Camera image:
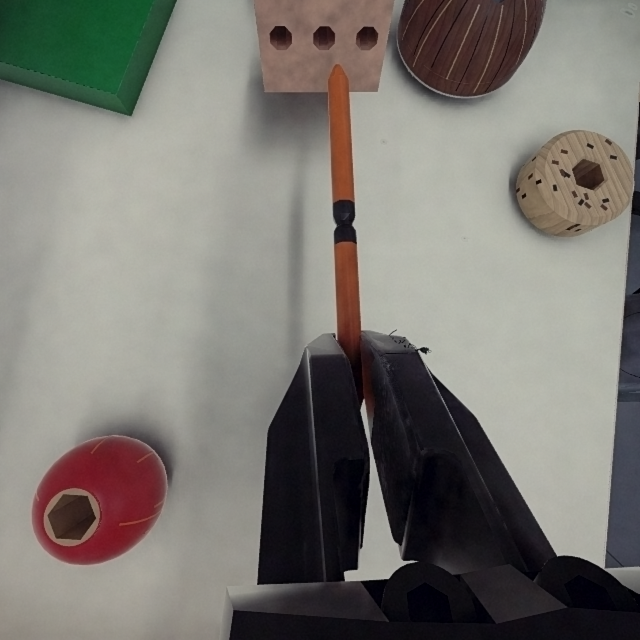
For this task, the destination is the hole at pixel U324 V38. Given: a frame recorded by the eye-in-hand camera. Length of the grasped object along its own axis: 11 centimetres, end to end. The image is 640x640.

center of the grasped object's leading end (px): x=337, y=67
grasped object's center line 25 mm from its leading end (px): x=340, y=135
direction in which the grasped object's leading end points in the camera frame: [-0.03, -0.98, 0.19]
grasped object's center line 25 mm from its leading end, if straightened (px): x=342, y=123
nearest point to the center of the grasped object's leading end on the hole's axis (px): x=327, y=84
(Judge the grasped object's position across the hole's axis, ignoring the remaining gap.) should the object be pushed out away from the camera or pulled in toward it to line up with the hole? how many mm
pushed out away from the camera, 5.0 mm
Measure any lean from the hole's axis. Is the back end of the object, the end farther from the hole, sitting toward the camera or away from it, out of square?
Away from it
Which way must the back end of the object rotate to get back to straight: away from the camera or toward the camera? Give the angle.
Toward the camera, 10°
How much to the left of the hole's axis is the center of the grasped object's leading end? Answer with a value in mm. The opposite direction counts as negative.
-3.7
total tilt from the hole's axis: 10 degrees
